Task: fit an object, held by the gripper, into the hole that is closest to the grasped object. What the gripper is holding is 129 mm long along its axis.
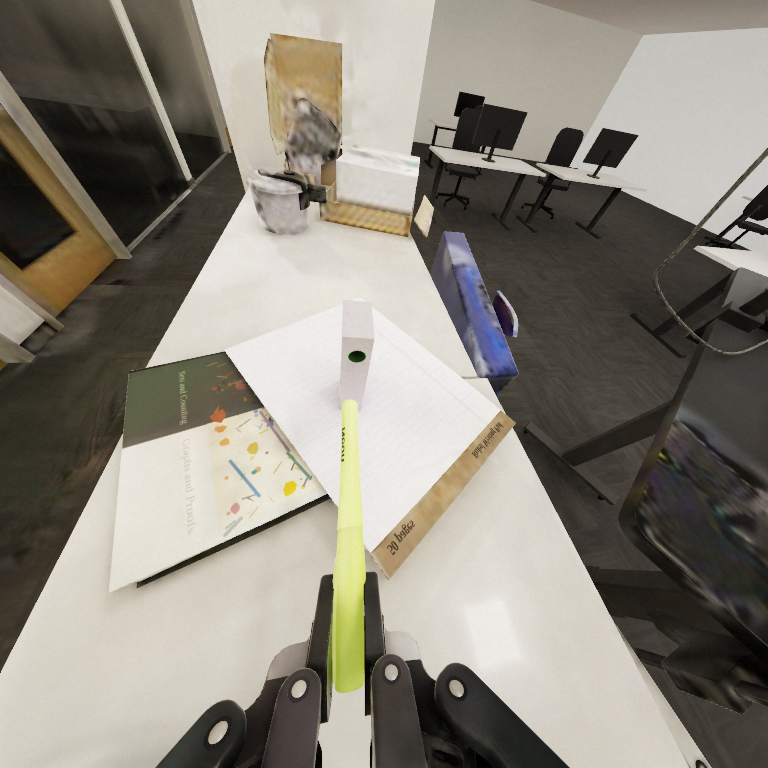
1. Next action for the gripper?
Shift the object 6.2 mm right and 1.1 mm away from the camera. Then push it straight in.
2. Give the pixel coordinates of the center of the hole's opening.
(357, 356)
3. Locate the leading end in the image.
(349, 402)
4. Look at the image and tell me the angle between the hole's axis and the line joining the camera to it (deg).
47°
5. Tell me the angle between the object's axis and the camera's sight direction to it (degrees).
58°
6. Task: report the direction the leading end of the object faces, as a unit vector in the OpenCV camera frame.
[-0.08, -0.80, 0.59]
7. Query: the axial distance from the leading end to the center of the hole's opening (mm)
44.4 mm
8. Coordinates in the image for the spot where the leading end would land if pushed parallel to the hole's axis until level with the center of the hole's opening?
(349, 355)
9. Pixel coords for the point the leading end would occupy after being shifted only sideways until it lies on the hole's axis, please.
(358, 402)
